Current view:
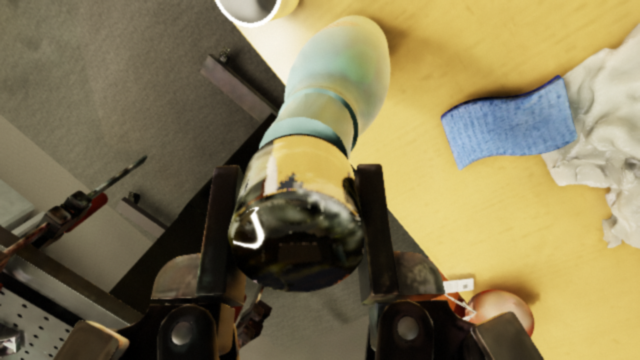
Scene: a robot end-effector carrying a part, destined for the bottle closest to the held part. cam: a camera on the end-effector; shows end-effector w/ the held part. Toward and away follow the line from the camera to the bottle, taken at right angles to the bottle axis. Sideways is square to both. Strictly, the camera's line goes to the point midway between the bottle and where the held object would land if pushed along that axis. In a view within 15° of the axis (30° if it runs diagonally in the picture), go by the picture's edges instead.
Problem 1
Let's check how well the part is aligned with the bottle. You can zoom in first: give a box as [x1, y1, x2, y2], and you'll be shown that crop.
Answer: [160, 30, 430, 300]
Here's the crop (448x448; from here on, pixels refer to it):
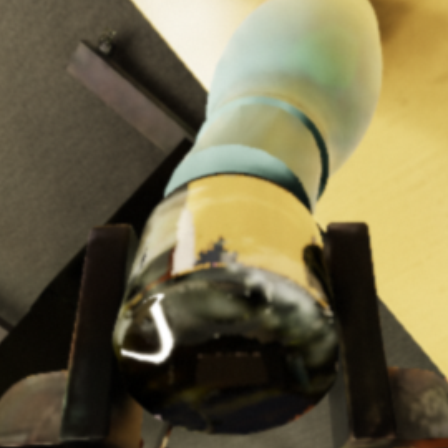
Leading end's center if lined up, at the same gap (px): (233, 225)
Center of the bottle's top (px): (237, 217)
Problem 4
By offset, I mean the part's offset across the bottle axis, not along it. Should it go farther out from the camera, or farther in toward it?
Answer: Farther in toward the camera, 5 mm.
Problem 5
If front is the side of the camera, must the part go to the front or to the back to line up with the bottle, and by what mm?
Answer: To the front, 5 mm.
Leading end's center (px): (232, 249)
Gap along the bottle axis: 4 mm
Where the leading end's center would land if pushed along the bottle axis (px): (236, 240)
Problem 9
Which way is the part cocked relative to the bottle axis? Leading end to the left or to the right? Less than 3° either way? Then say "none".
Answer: Left
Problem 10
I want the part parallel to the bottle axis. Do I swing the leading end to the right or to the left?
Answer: Right
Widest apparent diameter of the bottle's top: 152 px
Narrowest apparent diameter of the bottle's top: 132 px
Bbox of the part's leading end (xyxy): [145, 171, 317, 314]
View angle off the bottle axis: 29°
